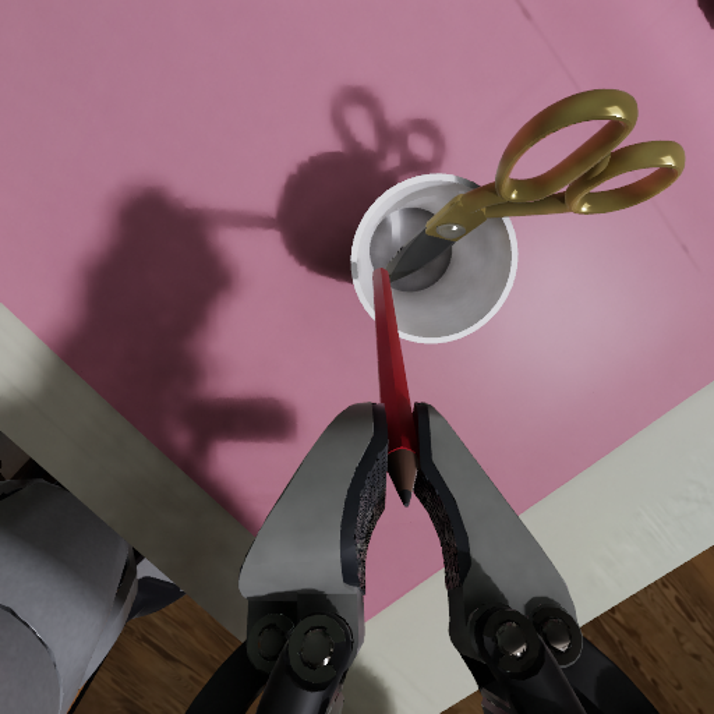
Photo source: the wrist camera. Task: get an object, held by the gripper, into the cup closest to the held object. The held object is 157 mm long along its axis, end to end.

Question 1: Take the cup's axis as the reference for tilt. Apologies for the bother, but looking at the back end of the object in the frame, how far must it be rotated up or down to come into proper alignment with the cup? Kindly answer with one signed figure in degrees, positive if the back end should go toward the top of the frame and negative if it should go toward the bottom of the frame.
+9°
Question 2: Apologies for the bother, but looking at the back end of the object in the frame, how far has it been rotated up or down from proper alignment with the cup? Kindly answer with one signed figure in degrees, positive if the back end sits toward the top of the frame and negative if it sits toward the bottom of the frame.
-9°
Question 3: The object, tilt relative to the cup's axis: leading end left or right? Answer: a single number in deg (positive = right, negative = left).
1
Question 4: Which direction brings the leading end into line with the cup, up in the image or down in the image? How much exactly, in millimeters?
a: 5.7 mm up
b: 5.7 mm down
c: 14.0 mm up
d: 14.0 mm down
a
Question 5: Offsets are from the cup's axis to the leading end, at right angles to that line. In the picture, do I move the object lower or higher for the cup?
Move it higher in the picture.
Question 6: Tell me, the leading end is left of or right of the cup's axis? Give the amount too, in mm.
27.0 mm left
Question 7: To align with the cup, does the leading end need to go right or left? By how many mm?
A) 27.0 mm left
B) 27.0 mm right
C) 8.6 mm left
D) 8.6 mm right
B
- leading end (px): (380, 276)
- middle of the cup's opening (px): (434, 262)
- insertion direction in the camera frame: [0.00, -0.28, 0.96]
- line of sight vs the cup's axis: 10 degrees
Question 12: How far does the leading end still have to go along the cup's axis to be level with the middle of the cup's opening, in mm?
Hard to tell from nearly end-on: about 0 to 17 mm. A look from the side would settle it.
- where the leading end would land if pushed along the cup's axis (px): (379, 273)
